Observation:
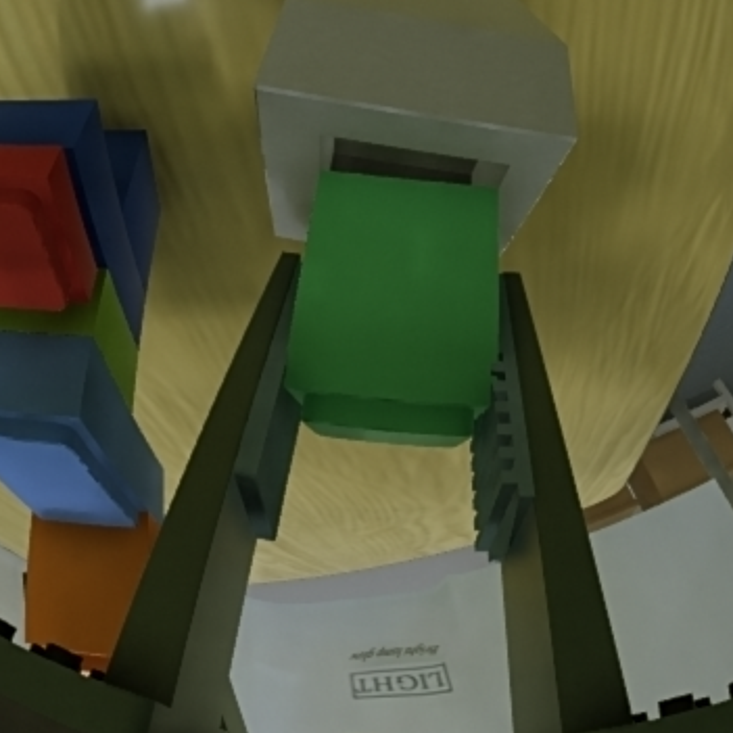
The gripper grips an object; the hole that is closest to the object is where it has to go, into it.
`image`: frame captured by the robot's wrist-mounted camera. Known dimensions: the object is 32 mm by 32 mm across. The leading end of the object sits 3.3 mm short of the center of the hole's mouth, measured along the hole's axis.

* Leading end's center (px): [405, 219]
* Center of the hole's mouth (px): [403, 197]
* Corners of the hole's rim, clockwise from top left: [319, 134], [510, 164], [468, 243], [319, 221]
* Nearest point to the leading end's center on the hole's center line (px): [402, 211]
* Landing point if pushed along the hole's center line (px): [407, 205]
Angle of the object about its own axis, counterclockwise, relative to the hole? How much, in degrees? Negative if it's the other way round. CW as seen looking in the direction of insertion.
4.9
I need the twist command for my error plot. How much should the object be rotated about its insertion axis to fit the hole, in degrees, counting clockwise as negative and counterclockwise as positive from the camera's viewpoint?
-4.9°
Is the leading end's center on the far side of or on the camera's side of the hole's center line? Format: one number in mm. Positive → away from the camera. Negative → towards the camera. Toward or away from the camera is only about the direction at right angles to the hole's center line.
3
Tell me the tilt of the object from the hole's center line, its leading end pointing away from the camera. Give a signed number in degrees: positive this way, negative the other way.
-0.3
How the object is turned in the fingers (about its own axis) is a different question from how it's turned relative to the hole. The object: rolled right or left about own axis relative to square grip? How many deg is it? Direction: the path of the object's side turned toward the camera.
0.2° right
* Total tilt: 0.8°
